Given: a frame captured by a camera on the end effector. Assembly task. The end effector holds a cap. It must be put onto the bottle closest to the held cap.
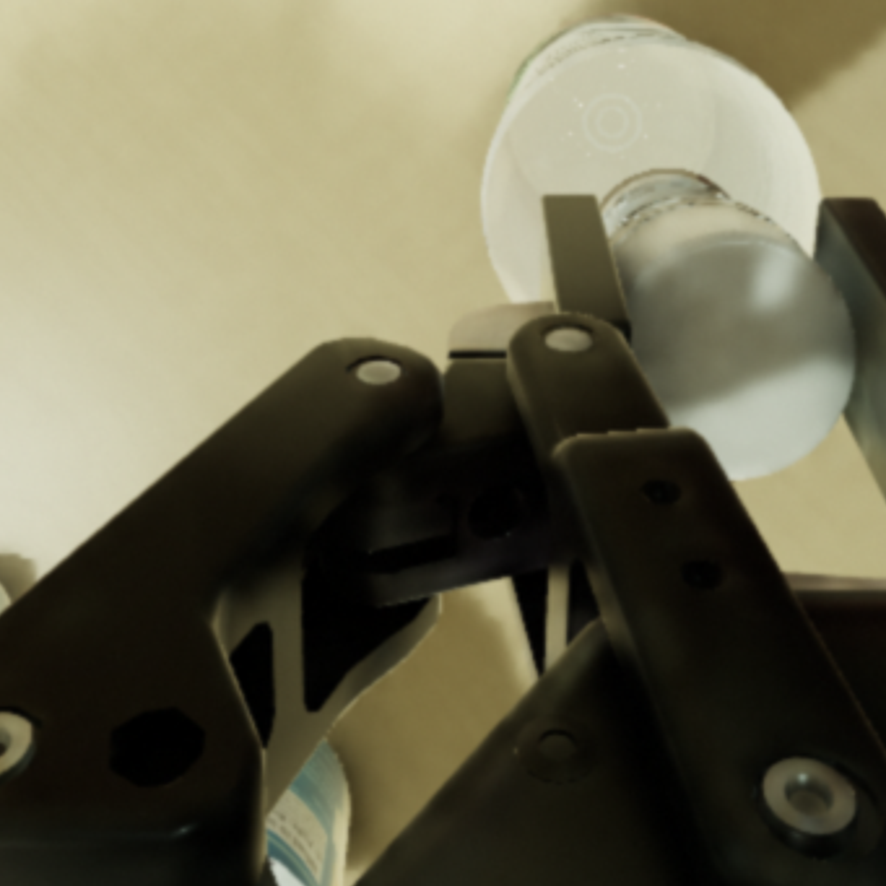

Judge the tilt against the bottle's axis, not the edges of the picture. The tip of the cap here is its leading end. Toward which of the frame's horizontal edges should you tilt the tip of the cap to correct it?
Toward the top edge
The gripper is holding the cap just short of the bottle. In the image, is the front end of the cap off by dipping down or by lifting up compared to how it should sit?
down
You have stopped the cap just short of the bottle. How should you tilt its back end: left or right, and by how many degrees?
Left, 3°
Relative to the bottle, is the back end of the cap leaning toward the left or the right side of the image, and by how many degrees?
Toward the right side, 3 degrees
